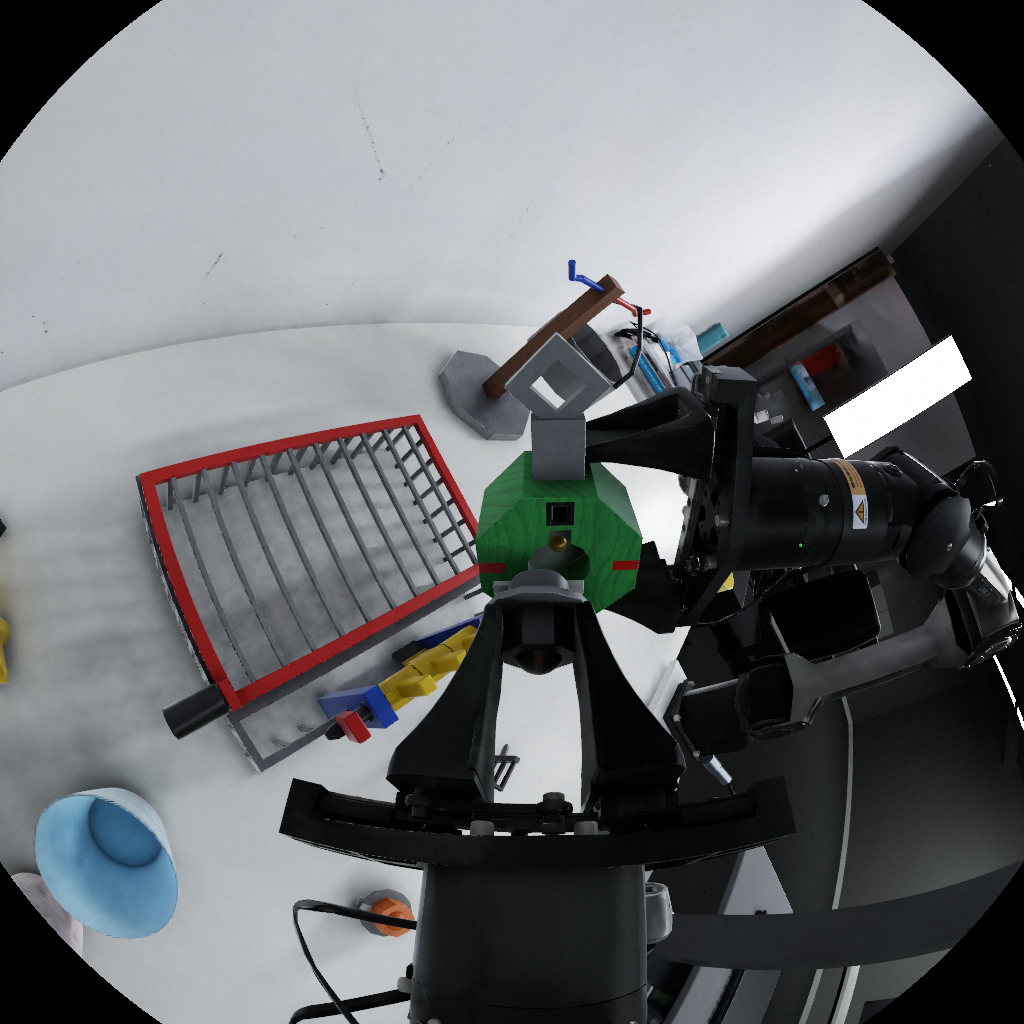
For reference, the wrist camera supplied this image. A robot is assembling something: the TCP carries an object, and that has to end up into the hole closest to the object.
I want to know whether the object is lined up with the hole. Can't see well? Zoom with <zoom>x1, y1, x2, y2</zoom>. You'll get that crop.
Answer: <zoom>440, 460, 690, 710</zoom>
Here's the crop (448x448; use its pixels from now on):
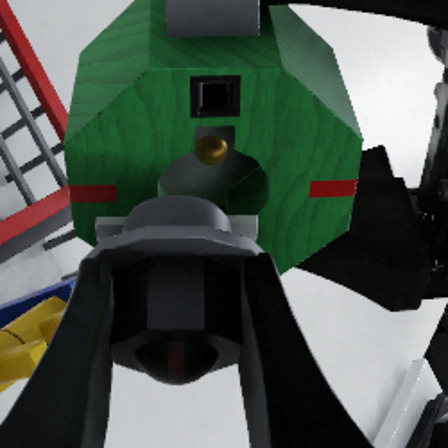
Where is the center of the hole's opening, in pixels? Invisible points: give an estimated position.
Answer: (214, 191)
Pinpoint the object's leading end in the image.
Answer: (176, 220)
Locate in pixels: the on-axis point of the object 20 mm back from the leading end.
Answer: (176, 301)
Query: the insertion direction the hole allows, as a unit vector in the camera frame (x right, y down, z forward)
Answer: [0.04, -0.56, 0.83]
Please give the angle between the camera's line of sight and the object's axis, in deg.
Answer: 58.8
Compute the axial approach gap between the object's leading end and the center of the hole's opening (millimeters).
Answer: 7
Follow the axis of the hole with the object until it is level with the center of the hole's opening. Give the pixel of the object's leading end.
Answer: (176, 199)
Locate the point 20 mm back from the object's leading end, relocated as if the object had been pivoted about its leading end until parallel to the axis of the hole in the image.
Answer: (176, 287)
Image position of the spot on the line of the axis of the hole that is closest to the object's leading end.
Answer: (215, 212)
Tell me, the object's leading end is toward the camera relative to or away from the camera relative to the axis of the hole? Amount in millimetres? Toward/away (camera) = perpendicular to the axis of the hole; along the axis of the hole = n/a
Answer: 2 mm away
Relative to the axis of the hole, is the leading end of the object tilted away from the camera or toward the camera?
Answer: toward
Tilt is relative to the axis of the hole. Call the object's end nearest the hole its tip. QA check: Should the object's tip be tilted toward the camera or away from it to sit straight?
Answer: The tip should be tilted 15.1° away from the camera.
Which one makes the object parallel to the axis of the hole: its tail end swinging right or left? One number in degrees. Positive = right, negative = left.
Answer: 0.7
